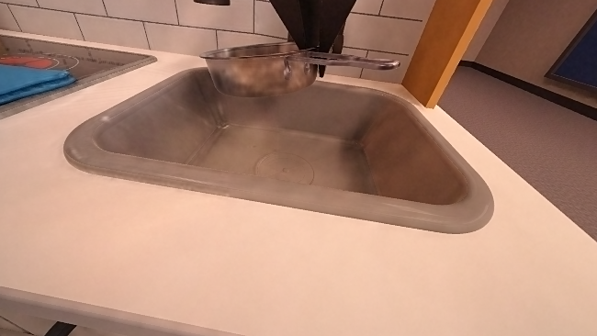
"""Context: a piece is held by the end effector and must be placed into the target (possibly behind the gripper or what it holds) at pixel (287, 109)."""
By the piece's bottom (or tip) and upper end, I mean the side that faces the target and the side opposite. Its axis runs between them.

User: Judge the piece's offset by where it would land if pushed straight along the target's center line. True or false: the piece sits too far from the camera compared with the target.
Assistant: True
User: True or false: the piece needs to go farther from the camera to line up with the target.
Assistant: False
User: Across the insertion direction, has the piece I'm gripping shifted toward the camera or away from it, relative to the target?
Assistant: It has shifted away from the camera.
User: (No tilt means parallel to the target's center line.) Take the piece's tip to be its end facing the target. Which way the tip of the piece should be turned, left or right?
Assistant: It should be turned to the left.
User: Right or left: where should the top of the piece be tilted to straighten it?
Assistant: right
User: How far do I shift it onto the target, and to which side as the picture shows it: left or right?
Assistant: 19.4 mm to the right
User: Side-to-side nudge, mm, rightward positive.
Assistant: 19.4 mm
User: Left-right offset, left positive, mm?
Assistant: 19.4 mm
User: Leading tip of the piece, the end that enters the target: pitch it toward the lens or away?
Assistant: Away
